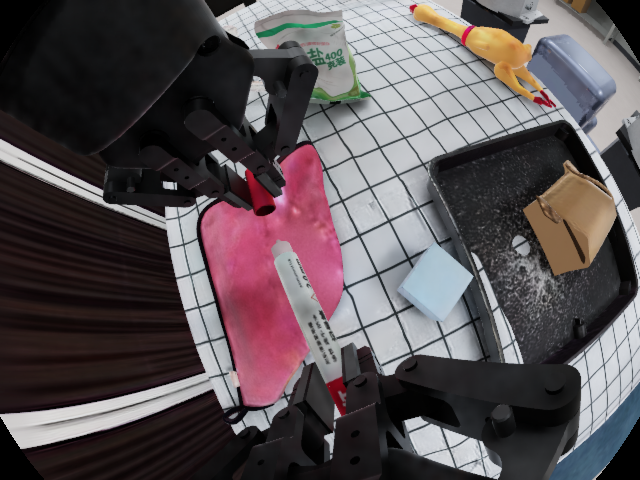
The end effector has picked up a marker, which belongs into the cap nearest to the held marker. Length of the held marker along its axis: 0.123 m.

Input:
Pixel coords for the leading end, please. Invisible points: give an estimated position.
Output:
(277, 240)
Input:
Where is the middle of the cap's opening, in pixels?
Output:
(265, 210)
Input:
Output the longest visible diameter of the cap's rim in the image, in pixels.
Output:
20
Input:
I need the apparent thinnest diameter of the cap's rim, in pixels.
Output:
9
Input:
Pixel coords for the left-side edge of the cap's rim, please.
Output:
(255, 213)
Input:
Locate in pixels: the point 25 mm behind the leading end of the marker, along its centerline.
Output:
(290, 271)
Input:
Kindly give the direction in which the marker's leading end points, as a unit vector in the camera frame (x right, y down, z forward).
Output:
[-0.40, -0.75, 0.53]
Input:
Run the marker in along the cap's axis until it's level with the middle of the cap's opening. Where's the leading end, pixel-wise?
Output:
(267, 207)
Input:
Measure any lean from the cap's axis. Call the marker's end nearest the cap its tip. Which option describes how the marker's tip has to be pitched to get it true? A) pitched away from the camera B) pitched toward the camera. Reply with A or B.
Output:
B
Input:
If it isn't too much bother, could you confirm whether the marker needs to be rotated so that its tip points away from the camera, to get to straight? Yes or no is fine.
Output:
No
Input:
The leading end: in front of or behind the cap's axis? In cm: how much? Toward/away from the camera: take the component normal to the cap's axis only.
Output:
0.39 cm in front
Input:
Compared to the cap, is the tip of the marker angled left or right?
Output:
Left.
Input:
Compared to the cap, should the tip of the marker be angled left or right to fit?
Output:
Right.
